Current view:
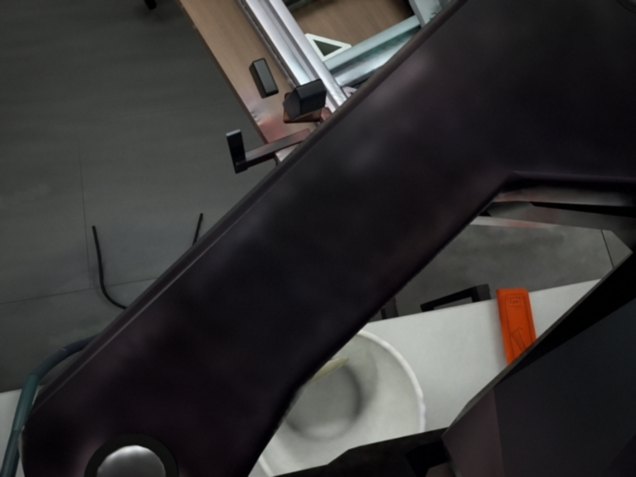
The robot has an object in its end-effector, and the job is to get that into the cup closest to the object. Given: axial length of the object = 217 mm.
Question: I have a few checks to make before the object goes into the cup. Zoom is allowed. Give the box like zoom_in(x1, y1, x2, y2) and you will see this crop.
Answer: zoom_in(150, 127, 500, 477)
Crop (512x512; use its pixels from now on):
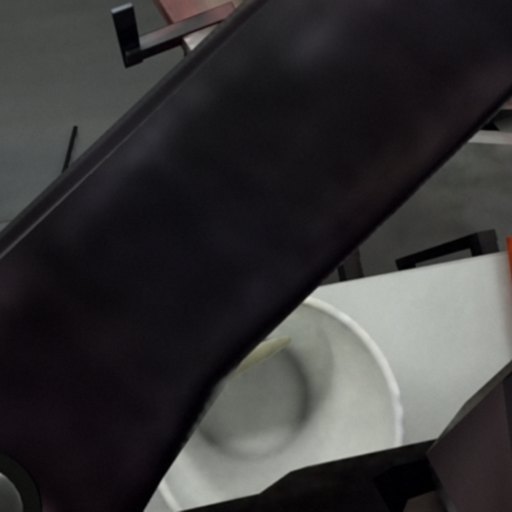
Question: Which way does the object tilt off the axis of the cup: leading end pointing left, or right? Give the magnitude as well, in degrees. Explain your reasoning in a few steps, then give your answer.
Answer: Leading end at (287, 339)
50 mm back along its center line: (244, 370)
If it were straight, that would be at (313, 340)
The difference has a component of 67.7 px left
At about 3.6 px/mm, that's 67.7 / 3.6 = 18.8 mm
Its tail end leans asin(18.8 / 50) = 22° that way, so its leading end points right
So: Right, 22°
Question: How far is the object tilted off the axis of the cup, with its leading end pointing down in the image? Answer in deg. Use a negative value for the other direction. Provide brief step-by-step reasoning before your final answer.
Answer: Leading end at (287, 339)
50 mm back along its center line: (244, 370)
If it were straight, that would be at (313, 340)
The difference has a component of 30.2 px down in the image
At about 3.76 px/mm, that's 30.2 / 3.76 = 8.0 mm
Its tail end leans asin(8.0 / 50) = 9° that way, so its leading end points up in the image
So: -9
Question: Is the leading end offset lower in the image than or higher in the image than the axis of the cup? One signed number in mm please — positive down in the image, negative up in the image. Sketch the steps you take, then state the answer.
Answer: Leading end at (287, 339), cup at (276, 423)
Gap along the axis ≈ 4.5 mm
Pushed straight in, it lands at (285, 339)
Its miss has a component of 84.6 px up in the image
Scale that way ≈ 3.03 px/mm
Offset = 84.6 / 3.03 = 27.9 mm
So: -27.9
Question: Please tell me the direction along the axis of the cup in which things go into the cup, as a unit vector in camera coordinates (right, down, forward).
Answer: [-0.09, 0.23, 0.97]
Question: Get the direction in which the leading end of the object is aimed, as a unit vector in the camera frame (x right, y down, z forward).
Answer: [0.30, 0.06, 0.95]
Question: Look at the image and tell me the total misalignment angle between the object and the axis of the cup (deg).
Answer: 24°
